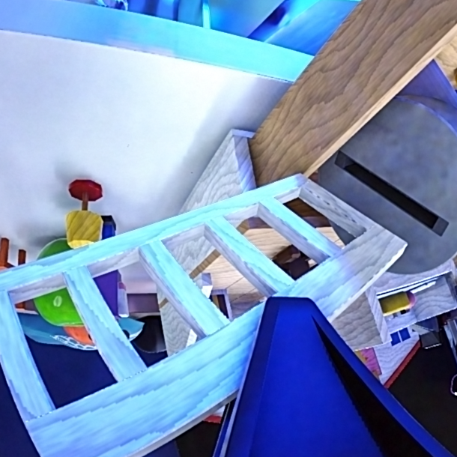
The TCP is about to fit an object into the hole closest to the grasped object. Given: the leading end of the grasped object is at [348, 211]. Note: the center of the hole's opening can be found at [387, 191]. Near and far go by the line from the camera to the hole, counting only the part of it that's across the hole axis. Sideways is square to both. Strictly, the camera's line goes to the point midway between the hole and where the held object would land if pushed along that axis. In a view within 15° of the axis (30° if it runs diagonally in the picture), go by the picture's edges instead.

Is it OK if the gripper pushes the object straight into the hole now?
No. Swing the object's rear end 3 degrees toward the top of the picture and 2 degrees away from the viewer, pivoting on its leading end. Then guide it straight in.

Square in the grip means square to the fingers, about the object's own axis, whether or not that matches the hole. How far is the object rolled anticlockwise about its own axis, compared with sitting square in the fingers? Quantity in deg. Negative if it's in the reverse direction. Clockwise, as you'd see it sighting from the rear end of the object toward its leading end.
+2

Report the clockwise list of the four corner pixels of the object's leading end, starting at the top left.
[300, 172], [408, 242], [401, 254], [297, 184]

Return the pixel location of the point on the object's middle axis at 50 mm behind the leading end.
[227, 279]

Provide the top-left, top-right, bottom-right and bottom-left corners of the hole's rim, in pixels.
[346, 156], [438, 217], [432, 229], [342, 167]

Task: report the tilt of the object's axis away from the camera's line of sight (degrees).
39 degrees

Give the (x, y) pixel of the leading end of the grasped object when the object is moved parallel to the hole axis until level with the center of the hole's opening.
[387, 192]
